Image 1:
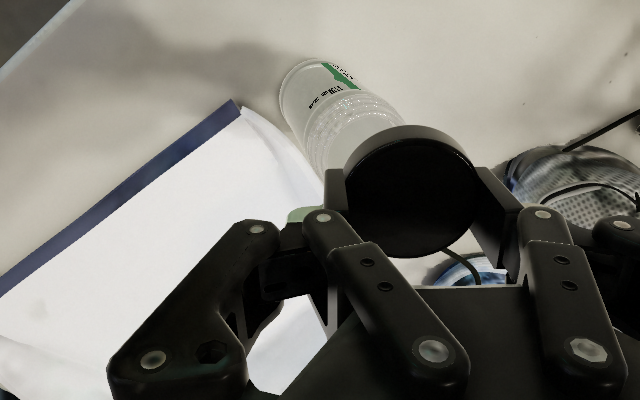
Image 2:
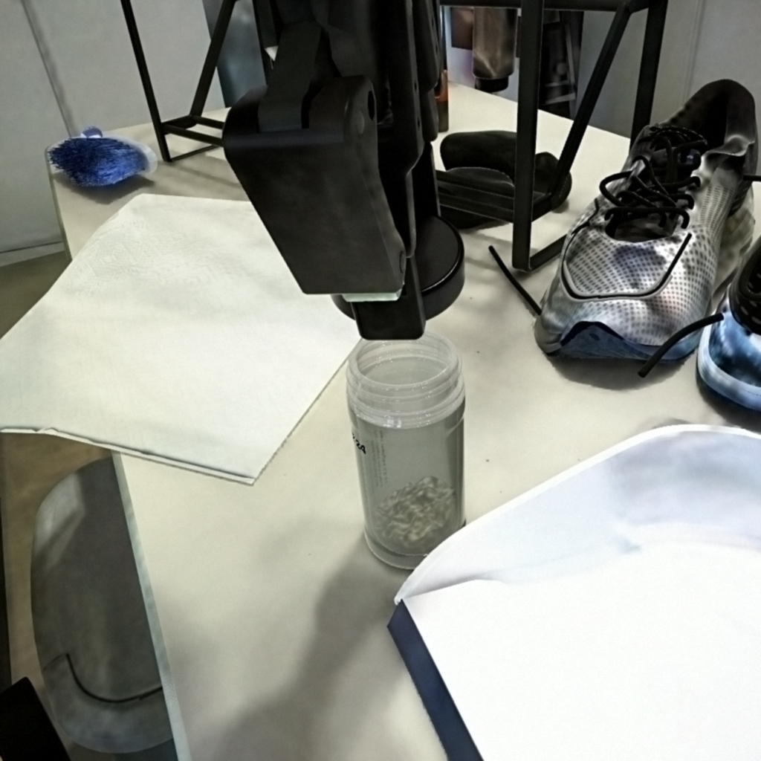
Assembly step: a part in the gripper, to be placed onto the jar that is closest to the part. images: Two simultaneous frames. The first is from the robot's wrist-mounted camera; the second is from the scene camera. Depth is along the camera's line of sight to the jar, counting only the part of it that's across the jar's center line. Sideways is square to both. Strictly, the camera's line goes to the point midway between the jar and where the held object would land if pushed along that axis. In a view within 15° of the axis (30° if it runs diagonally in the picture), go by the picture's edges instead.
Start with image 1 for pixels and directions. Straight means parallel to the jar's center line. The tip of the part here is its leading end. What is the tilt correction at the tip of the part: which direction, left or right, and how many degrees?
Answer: Left, 12.8°

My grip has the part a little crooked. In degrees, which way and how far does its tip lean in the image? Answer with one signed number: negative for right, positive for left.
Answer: -12.8°

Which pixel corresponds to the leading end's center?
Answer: (405, 186)

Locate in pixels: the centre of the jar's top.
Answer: (368, 158)

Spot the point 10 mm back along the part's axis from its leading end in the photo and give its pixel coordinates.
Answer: (409, 200)

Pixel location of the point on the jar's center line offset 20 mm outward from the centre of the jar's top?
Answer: (385, 177)

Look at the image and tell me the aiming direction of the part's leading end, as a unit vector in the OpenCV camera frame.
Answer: [0.03, -0.51, 0.86]

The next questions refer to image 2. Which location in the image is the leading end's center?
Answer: (396, 277)

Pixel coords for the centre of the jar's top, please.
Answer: (402, 355)

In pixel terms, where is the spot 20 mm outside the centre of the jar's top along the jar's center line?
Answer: (399, 310)

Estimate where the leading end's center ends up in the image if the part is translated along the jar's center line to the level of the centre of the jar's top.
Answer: (401, 350)

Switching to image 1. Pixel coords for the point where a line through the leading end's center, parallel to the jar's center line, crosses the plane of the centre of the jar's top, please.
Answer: (376, 154)
